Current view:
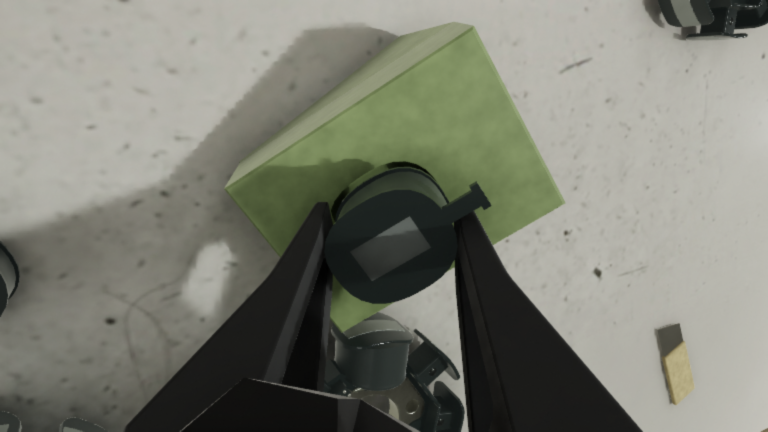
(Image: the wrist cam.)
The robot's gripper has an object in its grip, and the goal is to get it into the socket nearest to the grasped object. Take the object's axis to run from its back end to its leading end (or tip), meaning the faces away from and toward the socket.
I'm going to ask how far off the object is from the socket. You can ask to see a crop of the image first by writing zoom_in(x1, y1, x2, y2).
zoom_in(290, 100, 520, 330)
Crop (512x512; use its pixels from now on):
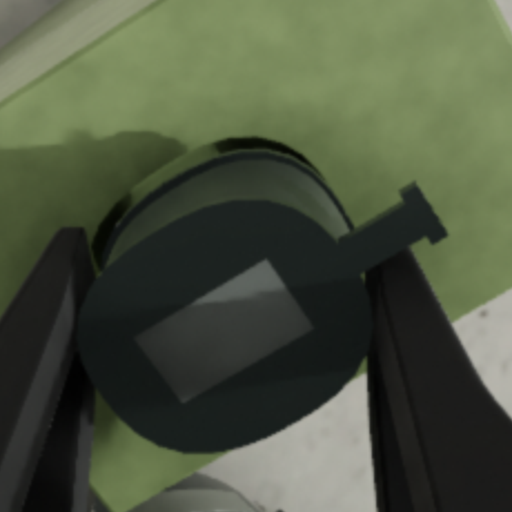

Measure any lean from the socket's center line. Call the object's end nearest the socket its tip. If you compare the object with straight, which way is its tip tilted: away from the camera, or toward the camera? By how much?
Away from the camera, 3 degrees

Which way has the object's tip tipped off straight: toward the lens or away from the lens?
Away from the lens, by 3°.

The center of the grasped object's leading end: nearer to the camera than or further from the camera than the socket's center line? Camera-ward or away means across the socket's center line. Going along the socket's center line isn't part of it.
Nearer

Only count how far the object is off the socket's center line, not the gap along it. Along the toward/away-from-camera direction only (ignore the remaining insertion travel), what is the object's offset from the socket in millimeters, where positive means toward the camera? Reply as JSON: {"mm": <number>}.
{"mm": 4.3}

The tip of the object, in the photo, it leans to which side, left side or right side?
right

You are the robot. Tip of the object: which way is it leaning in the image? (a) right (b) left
a

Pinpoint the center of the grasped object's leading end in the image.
(230, 266)

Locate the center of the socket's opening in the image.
(220, 259)

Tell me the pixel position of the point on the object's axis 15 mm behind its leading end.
(225, 313)

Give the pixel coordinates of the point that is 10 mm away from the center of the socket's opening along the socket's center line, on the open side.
(227, 288)

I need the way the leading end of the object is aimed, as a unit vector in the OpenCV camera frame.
[0.06, -0.36, 0.93]

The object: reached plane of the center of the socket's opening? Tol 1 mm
No

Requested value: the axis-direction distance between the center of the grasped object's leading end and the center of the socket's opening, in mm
12.9

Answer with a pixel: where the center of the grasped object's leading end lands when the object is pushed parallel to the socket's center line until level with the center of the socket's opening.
(221, 230)

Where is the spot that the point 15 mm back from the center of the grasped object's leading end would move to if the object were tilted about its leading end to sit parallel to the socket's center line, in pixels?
(242, 316)
